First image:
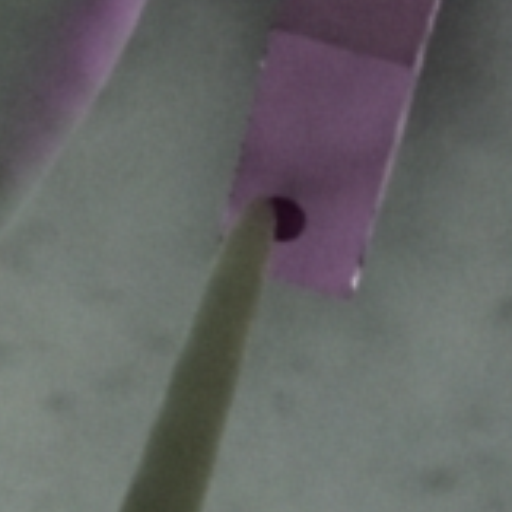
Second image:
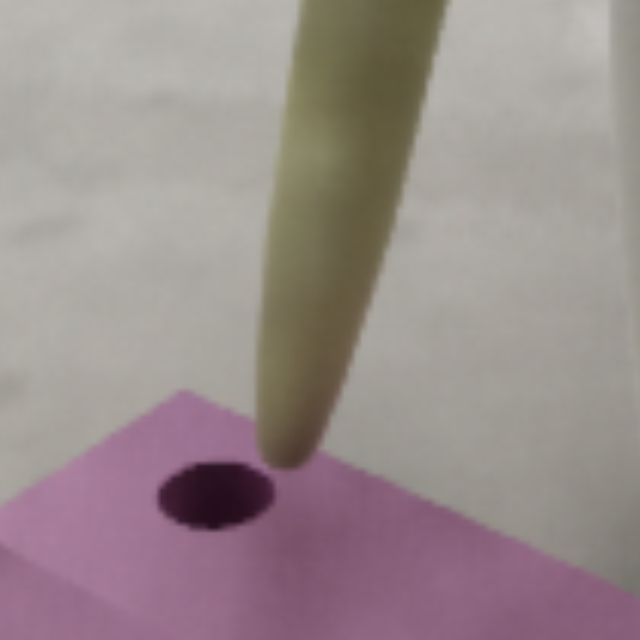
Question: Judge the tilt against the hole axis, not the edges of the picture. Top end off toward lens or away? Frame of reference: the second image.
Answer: toward

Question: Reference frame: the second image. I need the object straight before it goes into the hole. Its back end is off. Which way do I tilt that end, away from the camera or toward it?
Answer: Away from the camera.

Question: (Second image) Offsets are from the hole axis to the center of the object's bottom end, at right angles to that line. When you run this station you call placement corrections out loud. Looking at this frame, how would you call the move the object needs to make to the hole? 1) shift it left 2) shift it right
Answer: 1

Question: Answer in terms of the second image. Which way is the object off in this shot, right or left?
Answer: It's off to the right.

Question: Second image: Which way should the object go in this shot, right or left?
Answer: It should go left.

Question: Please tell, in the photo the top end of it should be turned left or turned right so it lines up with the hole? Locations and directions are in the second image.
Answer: left
